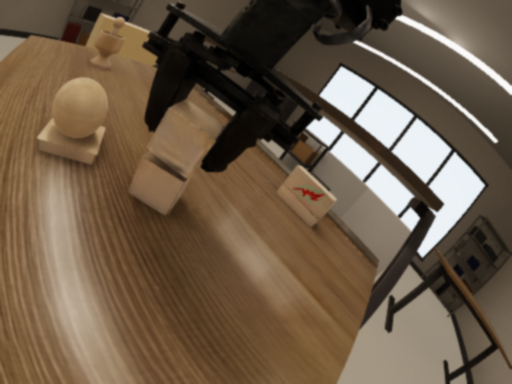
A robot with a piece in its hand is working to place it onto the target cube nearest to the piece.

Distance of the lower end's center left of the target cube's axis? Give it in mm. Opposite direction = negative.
-0.2

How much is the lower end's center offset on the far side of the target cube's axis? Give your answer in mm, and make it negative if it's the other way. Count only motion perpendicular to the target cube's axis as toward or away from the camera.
-0.5

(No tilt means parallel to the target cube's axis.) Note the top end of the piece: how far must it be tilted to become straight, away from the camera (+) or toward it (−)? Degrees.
4°

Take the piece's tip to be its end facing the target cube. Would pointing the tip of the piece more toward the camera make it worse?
No

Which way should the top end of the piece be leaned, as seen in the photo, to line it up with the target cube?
Left

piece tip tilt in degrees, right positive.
-5

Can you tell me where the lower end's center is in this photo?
(175, 154)

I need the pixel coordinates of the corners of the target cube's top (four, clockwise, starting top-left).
(141, 155), (161, 142), (198, 164), (184, 182)

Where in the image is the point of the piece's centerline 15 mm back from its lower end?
(187, 135)

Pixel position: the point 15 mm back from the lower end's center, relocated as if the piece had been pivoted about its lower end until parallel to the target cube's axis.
(185, 133)

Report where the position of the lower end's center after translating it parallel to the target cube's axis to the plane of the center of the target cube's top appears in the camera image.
(171, 161)
